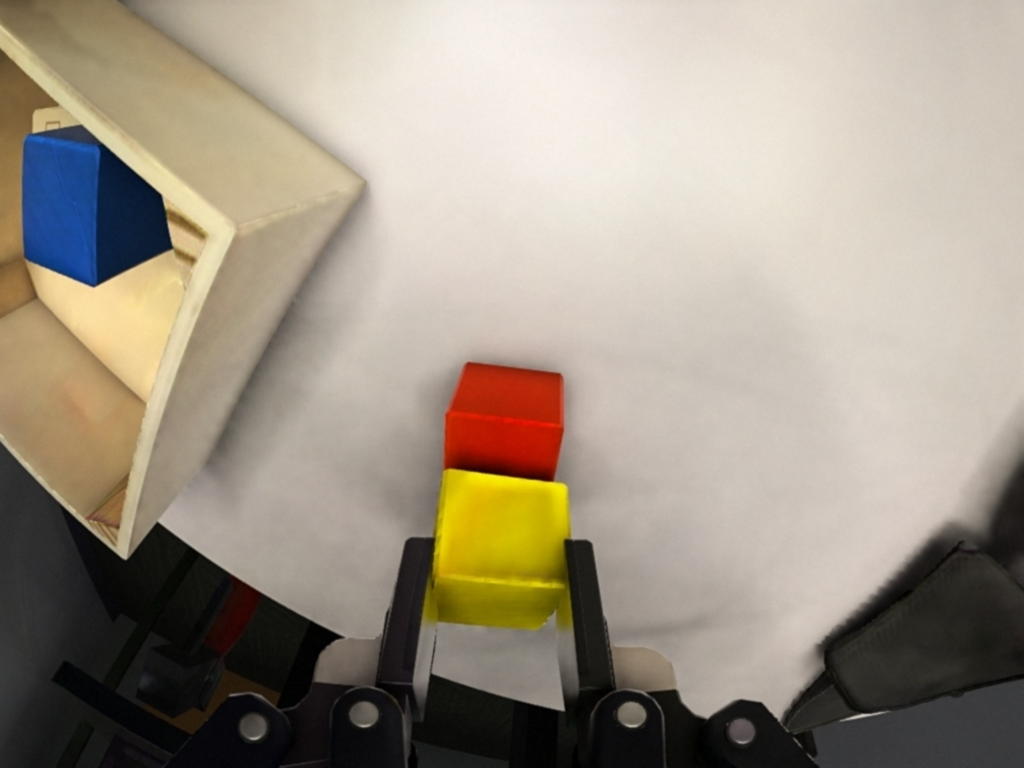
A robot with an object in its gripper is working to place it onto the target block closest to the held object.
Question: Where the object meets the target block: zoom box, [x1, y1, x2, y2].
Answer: [370, 350, 710, 690]
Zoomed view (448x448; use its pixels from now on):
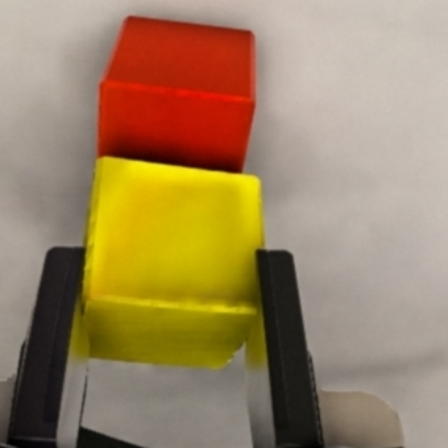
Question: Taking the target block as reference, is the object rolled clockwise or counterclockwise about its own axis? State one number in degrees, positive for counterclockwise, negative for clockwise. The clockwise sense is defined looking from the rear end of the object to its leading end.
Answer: -8
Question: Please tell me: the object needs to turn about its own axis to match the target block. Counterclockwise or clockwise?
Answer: Counterclockwise
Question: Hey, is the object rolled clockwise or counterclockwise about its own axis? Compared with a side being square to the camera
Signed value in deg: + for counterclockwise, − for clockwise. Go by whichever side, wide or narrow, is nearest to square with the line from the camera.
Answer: -10
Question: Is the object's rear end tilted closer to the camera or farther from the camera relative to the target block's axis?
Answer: Farther
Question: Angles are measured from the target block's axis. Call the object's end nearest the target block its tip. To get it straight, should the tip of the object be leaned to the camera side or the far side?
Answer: Lean it 14° to the far side.
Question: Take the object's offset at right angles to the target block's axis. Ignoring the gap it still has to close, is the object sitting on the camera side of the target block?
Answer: No
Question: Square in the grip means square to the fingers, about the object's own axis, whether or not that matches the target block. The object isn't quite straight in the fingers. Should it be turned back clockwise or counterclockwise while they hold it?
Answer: It should be turned back counterclockwise, 10 degrees.
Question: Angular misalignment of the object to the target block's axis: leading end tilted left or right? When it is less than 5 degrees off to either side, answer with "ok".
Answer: Left
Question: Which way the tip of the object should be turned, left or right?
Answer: It should be turned to the right.
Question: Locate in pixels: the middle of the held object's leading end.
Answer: (165, 207)
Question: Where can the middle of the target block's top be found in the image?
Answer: (170, 153)
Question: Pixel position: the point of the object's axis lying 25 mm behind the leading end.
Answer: (163, 324)
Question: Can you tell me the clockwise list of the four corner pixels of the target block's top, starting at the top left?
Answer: (97, 80), (257, 101), (235, 216), (95, 197)
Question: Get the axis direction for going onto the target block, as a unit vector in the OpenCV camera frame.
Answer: [0.08, -0.48, 0.87]
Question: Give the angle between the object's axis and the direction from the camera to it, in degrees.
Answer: 58 degrees
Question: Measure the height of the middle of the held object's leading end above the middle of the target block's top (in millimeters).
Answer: 5.6 mm
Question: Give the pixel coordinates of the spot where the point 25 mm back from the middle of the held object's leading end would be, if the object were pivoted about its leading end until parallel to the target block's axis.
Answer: (149, 306)
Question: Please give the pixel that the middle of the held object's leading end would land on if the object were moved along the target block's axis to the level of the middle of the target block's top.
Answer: (168, 188)
